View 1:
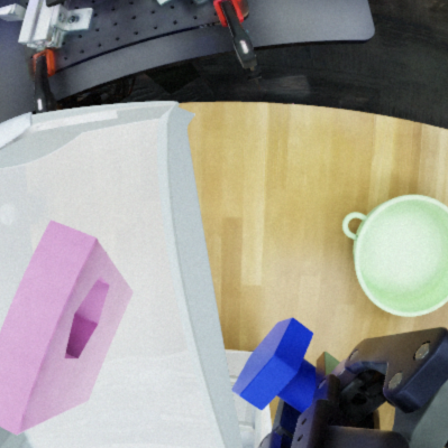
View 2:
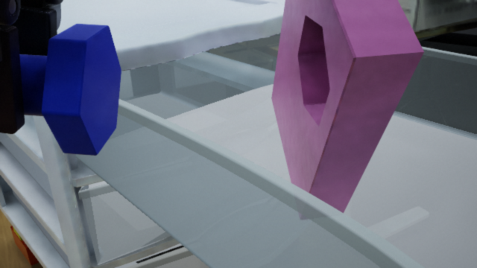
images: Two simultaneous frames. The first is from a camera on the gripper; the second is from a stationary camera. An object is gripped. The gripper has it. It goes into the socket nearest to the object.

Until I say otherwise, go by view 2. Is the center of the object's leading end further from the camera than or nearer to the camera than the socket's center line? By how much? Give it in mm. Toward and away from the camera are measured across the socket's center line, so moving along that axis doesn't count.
24 mm nearer
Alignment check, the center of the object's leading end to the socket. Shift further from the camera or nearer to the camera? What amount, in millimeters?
24 mm further
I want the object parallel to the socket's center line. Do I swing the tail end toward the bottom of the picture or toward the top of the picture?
down
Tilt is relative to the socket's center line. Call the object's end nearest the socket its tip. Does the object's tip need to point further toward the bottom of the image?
No
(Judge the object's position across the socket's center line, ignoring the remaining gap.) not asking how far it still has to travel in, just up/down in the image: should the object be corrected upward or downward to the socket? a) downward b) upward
b
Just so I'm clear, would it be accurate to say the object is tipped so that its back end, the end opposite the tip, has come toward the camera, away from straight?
No
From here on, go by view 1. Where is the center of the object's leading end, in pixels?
[260, 355]
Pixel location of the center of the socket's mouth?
[87, 319]
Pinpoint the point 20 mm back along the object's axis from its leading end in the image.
[292, 378]
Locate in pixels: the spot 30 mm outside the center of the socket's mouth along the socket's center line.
[139, 341]
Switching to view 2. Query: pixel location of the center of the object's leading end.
[103, 89]
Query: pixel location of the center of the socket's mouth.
[312, 70]
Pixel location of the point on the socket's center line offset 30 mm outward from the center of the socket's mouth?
[245, 75]
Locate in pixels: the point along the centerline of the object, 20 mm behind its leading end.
[50, 86]
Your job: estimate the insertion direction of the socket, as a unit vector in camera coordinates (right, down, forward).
[0.99, -0.10, 0.11]
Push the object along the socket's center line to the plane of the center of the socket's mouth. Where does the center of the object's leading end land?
[329, 70]
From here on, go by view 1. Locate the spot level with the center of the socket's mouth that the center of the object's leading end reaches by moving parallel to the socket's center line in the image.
[93, 283]
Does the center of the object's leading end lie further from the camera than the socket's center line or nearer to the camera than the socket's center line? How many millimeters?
17 mm nearer
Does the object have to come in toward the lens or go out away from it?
out
